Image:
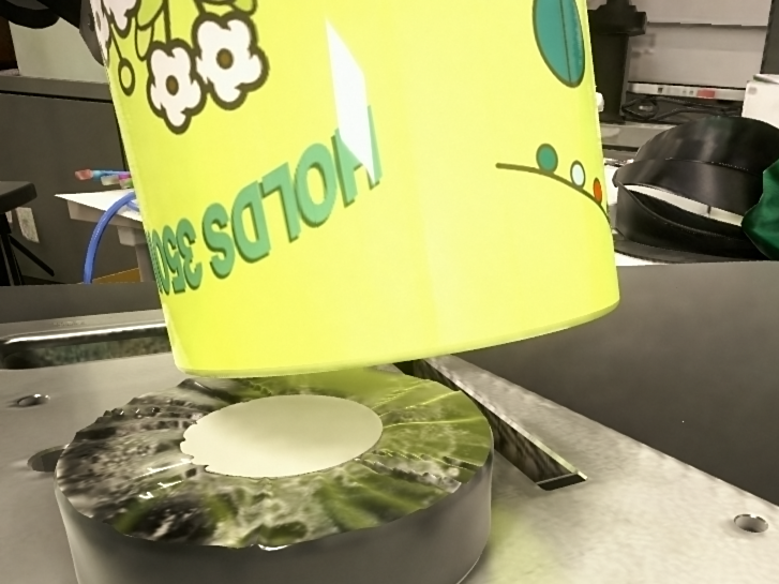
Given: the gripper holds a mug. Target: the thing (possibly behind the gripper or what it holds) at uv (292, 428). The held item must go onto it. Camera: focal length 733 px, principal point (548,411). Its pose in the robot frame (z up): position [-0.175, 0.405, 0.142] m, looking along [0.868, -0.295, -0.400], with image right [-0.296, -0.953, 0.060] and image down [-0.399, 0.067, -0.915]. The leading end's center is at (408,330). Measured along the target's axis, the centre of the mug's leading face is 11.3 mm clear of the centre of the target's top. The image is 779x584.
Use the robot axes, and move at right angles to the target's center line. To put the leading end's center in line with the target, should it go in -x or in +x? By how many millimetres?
-x, 19 mm
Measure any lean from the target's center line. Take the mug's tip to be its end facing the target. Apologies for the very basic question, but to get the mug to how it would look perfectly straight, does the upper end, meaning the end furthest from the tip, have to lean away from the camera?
No
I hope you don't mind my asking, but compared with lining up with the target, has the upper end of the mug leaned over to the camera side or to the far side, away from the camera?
Far side
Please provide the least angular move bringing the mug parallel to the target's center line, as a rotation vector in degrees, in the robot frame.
[7, -12, 0]
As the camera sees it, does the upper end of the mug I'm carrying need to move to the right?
Yes
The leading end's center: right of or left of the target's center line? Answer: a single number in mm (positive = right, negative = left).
+22
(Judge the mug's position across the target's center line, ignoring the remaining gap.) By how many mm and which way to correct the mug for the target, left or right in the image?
22 mm left
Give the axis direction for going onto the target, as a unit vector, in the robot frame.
[0.00, 0.00, -1.00]
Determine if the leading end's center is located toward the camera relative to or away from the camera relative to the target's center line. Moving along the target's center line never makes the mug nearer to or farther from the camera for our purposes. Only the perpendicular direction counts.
away
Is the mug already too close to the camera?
No
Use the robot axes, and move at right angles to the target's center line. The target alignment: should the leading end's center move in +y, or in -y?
+y
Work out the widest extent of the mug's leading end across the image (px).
446 px
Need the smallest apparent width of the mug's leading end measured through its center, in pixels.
49 px
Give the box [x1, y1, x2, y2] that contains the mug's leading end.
[178, 298, 619, 380]
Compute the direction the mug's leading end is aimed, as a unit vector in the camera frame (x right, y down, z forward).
[0.13, 0.96, 0.24]
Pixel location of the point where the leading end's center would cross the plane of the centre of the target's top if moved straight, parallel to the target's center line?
(409,382)
